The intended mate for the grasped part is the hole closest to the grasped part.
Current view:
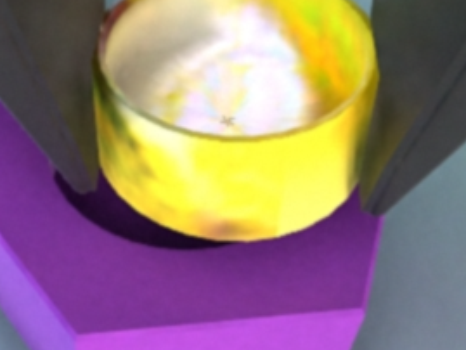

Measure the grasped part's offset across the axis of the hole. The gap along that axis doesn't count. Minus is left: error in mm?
7.4 mm
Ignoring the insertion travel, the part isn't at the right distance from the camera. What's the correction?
Move it farther from the camera.
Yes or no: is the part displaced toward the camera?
Yes
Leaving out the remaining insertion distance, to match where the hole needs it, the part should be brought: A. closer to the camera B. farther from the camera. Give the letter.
B
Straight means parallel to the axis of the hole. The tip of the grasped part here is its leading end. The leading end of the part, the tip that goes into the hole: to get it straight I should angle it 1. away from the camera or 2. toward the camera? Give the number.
2
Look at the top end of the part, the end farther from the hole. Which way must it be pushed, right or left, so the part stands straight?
Right
